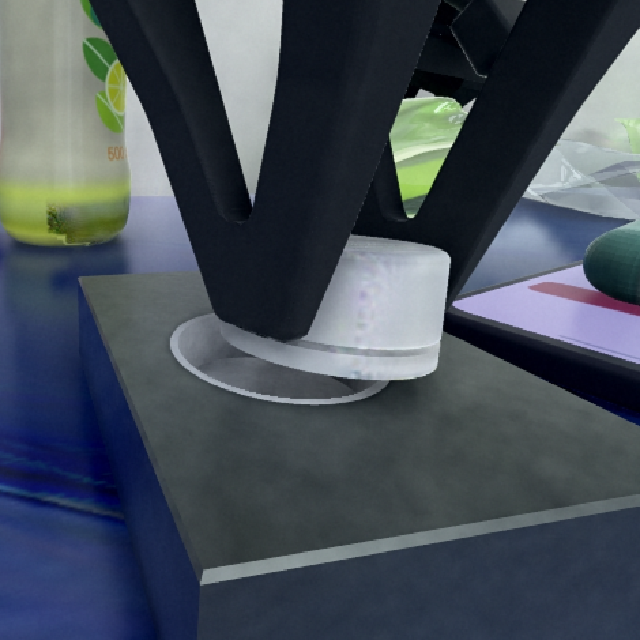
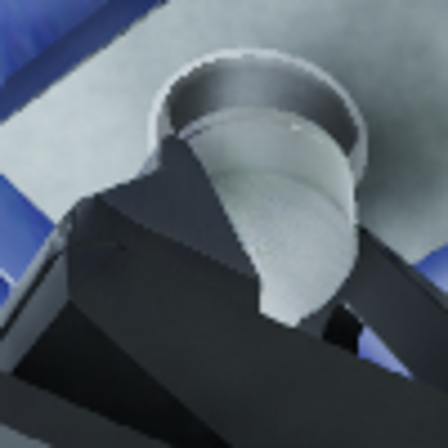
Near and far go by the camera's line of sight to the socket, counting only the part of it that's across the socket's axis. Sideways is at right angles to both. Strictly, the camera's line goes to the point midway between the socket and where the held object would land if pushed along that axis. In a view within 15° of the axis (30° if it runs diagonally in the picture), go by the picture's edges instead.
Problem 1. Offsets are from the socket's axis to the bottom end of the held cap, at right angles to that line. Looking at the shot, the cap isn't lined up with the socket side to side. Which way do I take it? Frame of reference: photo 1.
Left
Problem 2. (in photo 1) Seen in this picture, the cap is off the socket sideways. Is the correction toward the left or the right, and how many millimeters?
Toward the left, 7 mm
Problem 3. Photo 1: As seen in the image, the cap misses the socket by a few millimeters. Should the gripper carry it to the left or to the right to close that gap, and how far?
To the left, 7 mm
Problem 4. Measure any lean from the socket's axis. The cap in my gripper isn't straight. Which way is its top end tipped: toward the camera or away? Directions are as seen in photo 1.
Away from the camera.
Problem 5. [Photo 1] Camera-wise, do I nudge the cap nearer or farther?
farther
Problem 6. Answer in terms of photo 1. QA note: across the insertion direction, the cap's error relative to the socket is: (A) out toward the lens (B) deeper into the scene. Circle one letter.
A
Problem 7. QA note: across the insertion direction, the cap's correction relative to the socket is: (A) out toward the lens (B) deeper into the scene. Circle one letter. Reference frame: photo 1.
B
